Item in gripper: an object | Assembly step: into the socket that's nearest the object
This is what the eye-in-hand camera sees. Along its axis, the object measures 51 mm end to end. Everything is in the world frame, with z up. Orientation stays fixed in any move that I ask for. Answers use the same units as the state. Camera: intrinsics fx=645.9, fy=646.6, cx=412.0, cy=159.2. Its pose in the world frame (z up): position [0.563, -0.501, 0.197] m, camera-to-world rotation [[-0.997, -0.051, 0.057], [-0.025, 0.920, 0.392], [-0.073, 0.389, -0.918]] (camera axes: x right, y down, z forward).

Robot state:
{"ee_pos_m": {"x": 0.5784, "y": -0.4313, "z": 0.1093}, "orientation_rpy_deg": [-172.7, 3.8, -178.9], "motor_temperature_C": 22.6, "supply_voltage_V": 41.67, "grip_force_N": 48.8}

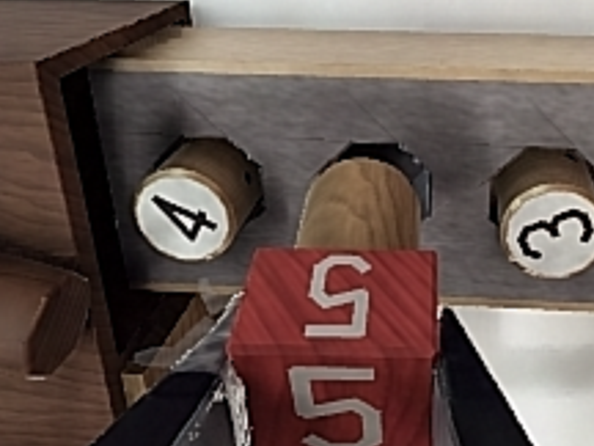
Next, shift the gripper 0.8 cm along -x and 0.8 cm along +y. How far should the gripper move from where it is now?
{"x": -0.0080, "y": 0.0080, "z": 0.0000}
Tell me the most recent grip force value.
48.8 N
